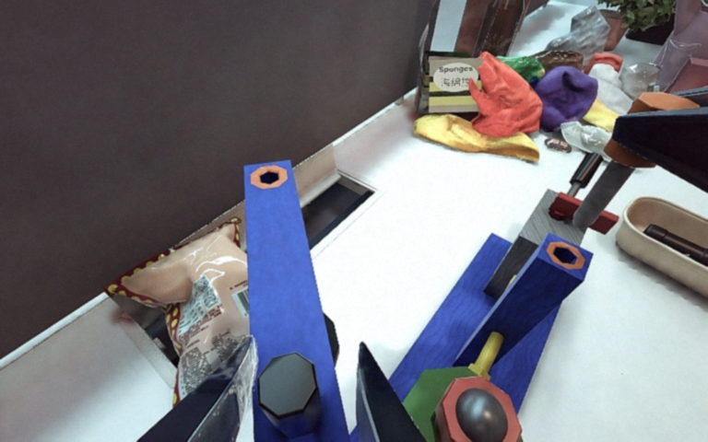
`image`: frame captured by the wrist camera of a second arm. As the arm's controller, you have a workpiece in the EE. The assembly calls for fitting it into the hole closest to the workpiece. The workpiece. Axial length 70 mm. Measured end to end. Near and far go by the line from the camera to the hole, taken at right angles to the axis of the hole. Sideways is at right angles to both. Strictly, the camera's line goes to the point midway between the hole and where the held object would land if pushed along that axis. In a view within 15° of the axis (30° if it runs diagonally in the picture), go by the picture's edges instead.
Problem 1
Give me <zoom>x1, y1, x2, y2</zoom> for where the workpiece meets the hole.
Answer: <zoom>500, 160, 640, 300</zoom>
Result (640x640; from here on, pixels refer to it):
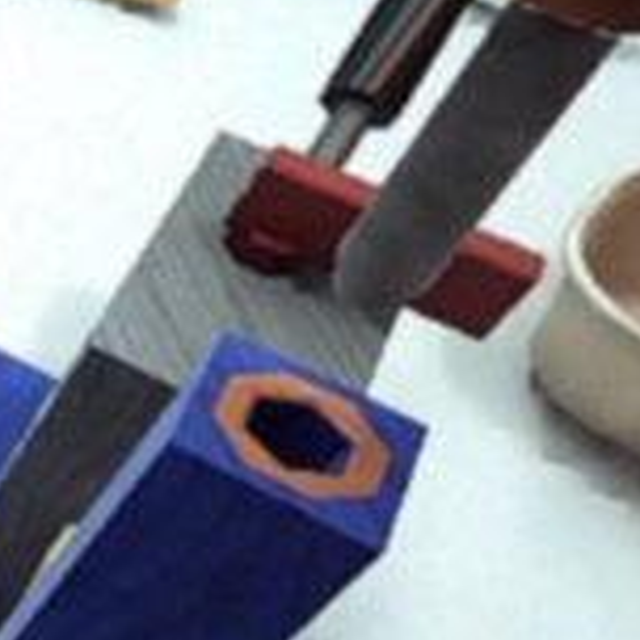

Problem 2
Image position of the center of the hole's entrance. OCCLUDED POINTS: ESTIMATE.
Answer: (300, 432)

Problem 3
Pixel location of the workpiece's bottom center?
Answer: (362, 295)

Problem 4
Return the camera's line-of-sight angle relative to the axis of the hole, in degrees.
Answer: 50°

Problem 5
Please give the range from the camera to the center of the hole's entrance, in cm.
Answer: 22.3 cm

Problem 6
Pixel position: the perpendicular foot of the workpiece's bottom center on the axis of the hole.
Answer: (394, 326)

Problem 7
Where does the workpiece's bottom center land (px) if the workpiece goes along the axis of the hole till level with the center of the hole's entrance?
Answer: (272, 402)

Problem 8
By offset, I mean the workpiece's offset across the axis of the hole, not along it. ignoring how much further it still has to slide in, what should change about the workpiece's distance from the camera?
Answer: make it closer

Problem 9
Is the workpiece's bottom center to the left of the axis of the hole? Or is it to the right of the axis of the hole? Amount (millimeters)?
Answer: Left, 4.7 mm

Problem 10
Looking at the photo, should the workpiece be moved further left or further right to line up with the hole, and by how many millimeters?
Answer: Further right, 4.7 mm

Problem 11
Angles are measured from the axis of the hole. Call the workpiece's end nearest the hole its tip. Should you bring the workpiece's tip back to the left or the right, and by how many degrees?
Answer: The left, 3°
